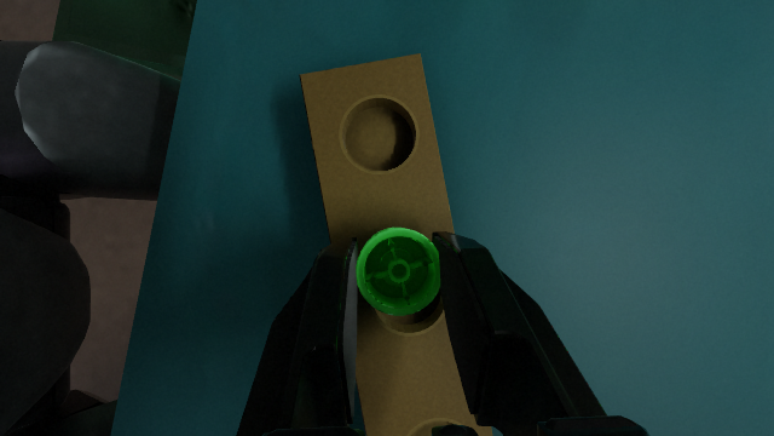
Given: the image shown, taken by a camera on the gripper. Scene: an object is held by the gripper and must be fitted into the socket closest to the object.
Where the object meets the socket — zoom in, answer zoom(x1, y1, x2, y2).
zoom(260, 140, 490, 370)
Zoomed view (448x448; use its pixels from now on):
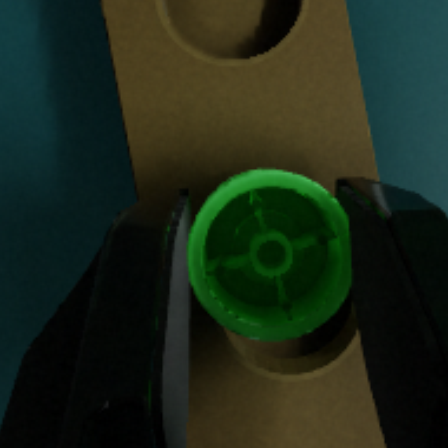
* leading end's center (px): (266, 242)
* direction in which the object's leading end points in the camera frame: [-0.03, 0.01, 1.00]
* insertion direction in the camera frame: [-0.02, 0.02, 1.00]
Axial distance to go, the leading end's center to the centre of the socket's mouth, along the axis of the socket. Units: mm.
Unclear when looking along the axis: about 0 to 7 mm. A side view would help.
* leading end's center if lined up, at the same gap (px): (293, 308)
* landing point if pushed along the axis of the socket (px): (264, 238)
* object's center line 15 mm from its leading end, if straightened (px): (270, 254)
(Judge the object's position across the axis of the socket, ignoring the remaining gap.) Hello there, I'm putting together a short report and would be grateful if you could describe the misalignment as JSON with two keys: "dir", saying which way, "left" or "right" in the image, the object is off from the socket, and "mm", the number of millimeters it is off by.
{"dir": "left", "mm": 4.9}
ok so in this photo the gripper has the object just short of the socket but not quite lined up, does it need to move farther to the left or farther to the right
farther to the right
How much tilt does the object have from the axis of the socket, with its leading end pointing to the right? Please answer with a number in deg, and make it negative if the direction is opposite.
0
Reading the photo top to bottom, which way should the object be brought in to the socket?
Toward the bottom
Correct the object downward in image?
Yes
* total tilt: 1°
